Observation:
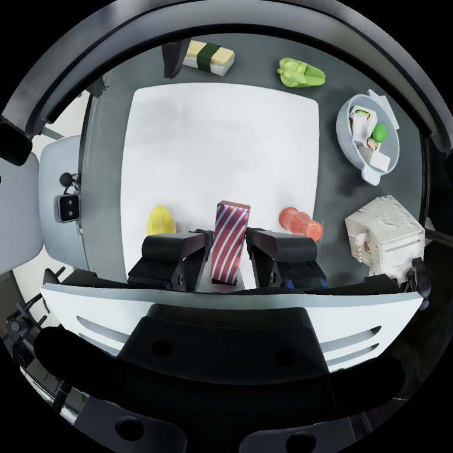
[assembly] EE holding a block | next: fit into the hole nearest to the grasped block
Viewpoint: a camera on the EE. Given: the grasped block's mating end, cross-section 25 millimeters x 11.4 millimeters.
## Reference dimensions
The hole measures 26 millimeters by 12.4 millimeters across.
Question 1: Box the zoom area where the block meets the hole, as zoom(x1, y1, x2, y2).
zoom(150, 180, 290, 320)
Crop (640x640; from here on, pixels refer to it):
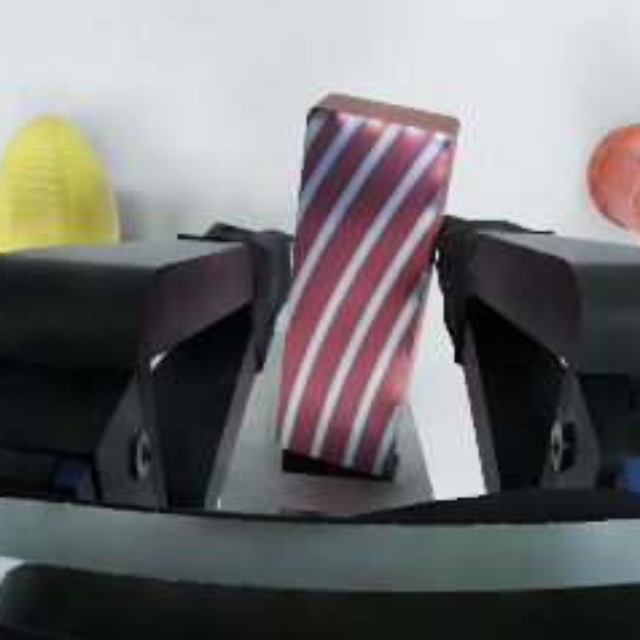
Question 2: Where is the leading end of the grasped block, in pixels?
[337, 446]
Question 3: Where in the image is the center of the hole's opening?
[342, 462]
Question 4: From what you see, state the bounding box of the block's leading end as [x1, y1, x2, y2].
[274, 416, 398, 479]
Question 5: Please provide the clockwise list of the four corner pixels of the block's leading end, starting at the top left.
[291, 416], [398, 445], [386, 479], [274, 447]
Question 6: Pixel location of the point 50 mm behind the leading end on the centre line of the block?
[367, 244]
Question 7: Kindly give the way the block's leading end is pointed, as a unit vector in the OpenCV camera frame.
[-0.12, 0.90, 0.42]
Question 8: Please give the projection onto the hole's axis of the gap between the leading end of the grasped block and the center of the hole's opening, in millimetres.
2.3 mm
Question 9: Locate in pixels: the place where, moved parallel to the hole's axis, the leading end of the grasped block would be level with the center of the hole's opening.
[335, 455]
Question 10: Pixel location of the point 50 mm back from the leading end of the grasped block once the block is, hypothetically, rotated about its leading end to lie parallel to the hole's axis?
[368, 225]
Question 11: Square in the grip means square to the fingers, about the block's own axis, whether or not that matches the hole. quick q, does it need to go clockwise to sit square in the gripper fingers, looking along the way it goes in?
no
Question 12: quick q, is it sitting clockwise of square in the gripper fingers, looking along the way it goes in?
yes
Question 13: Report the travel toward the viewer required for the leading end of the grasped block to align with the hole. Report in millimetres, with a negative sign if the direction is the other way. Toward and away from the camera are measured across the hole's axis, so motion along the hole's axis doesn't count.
2.6
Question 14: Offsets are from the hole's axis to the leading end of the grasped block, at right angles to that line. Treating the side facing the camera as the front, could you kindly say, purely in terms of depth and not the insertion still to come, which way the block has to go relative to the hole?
Toward the front
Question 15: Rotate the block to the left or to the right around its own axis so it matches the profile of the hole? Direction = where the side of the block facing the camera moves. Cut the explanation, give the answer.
Right
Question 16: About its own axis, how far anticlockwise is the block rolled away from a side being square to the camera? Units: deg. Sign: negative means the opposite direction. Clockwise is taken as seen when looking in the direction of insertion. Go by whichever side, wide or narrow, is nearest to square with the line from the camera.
-11
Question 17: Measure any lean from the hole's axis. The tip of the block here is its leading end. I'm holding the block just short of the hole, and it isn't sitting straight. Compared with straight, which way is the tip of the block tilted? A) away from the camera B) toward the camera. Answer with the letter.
A
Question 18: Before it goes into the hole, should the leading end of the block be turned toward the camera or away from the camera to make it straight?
toward
